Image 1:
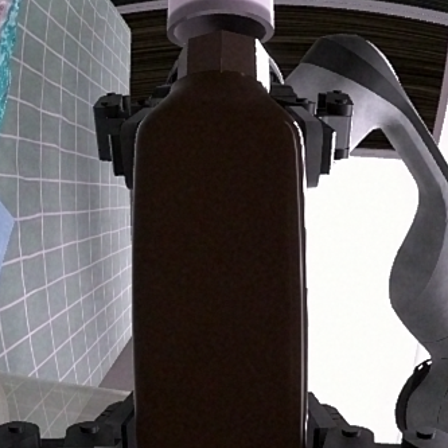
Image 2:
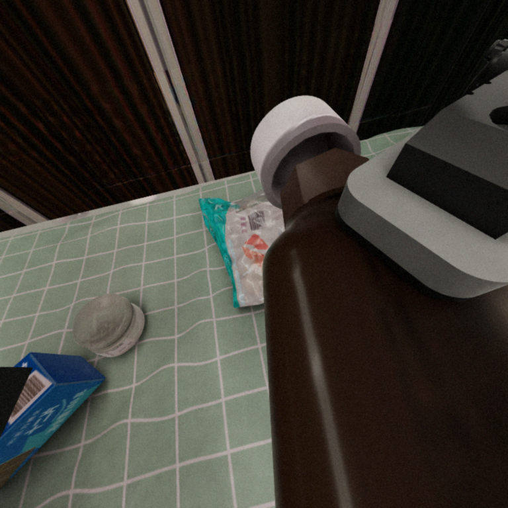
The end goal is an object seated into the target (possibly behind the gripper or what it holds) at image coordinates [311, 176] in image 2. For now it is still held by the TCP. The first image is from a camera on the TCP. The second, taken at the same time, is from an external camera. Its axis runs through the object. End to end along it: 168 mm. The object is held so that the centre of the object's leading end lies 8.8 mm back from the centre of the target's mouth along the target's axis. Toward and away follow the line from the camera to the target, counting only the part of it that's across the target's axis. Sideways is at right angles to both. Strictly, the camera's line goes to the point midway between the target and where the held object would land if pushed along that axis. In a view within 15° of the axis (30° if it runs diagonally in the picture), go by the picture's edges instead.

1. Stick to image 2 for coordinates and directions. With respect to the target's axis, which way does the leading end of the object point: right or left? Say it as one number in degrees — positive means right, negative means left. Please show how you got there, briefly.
Leading end at (323, 189)
50 mm back along its center line: (370, 345)
If it were straight, that would be at (421, 336)
The difference has a component of 48.0 px left
At about 4.97 px/mm, that's 48.0 / 4.97 = 9.7 mm
Its back end leans asin(9.7 / 50) = 11° that way, so its leading end points right
=> 11
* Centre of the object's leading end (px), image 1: (223, 55)
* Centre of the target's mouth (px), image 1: (220, 32)
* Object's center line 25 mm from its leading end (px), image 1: (223, 118)
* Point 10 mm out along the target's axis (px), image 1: (220, 58)
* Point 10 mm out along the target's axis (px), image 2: (323, 193)
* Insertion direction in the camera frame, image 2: [-0.25, -0.82, 0.51]
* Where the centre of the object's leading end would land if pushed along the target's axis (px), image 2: (313, 174)
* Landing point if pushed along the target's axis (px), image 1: (222, 33)
